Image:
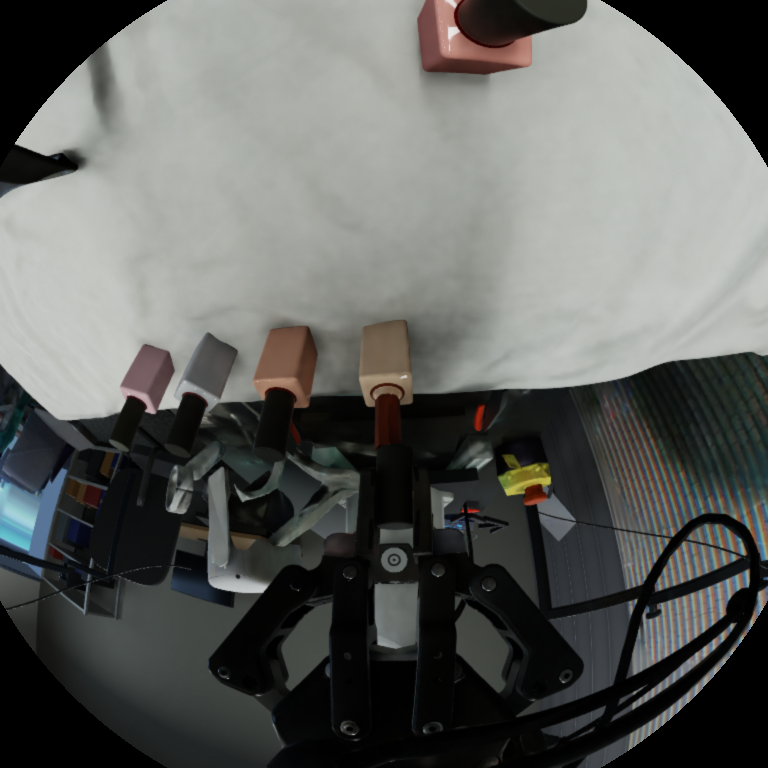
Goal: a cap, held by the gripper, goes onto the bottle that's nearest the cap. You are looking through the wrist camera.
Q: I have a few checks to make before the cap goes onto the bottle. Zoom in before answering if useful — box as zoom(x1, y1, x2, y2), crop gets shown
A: zoom(340, 420, 480, 560)
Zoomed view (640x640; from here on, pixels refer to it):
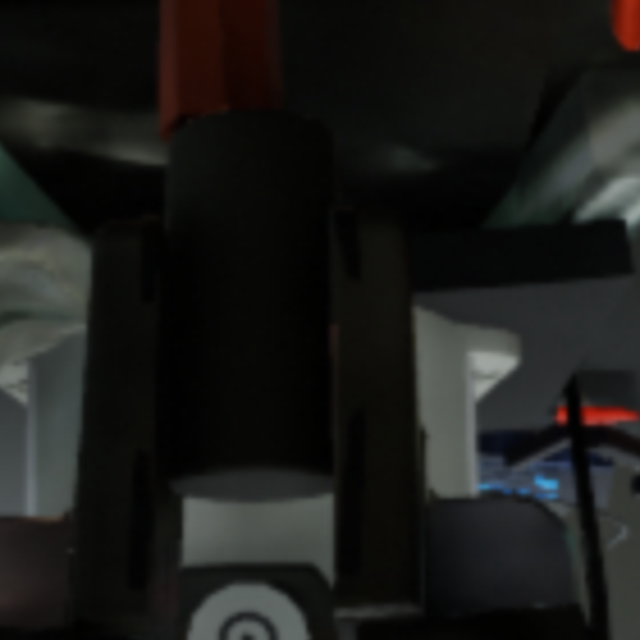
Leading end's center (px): (252, 143)
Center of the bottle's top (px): (221, 135)
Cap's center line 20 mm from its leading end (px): (254, 335)
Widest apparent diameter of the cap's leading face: 170 px
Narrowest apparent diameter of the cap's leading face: 71 px
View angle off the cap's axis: 65.2°
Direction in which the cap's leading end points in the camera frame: [0.01, -0.79, 0.61]
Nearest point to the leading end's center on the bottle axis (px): (221, 158)
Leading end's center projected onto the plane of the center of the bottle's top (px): (251, 120)
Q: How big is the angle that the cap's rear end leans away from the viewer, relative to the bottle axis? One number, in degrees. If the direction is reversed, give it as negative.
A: 0.6
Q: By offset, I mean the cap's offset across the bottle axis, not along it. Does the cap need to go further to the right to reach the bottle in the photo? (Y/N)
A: N
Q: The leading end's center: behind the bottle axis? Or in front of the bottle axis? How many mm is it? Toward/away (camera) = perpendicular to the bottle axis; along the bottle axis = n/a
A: In front, 3 mm
